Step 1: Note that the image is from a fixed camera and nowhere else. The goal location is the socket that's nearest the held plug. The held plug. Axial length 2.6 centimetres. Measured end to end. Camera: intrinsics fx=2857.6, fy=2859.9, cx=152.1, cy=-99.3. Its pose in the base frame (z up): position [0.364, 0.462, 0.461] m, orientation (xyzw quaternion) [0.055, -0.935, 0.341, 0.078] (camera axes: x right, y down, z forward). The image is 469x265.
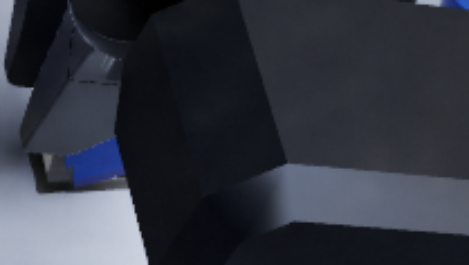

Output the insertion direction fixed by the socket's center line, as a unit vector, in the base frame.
[0.00, 0.00, -1.00]

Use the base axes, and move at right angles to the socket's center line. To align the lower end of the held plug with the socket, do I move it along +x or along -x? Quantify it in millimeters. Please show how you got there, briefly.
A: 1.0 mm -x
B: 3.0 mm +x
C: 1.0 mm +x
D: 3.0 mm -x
Move right ≈ -3.4 mm, along [-0.98, 0.18, 0.00]
Move farther from the camera ≈ 1.7 mm, along [-0.18, -0.98, 0.00]
x: -3.4 × -0.98 + 1.7 × -0.18 = 3.0 mm
Answer: B

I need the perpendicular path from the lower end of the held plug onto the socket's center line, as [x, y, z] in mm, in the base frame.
[3.1, -2.3, 0.0]

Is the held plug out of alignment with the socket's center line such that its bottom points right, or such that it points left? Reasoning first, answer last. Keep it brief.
Bottom at [108, 160]
10 mm back along its center line: [108, 129]
If it were straight, that would be at [117, 130]
The difference has a component of 9.0 px left
At about 5.33 px/mm, that's 9.0 / 5.33 = 1.7 mm
Its rear end leans asin(1.7 / 10) = 10° that way, so its bottom points right
Answer: Right

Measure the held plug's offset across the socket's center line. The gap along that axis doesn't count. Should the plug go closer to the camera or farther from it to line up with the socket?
Farther

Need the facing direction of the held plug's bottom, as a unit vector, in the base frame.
[-0.17, 0.01, -0.99]
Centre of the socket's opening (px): [90, 157]
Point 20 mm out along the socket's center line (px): [108, 96]
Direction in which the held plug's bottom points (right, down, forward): [-0.01, 0.65, 0.76]
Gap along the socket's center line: 2.9 mm
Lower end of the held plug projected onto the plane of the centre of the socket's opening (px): [105, 169]
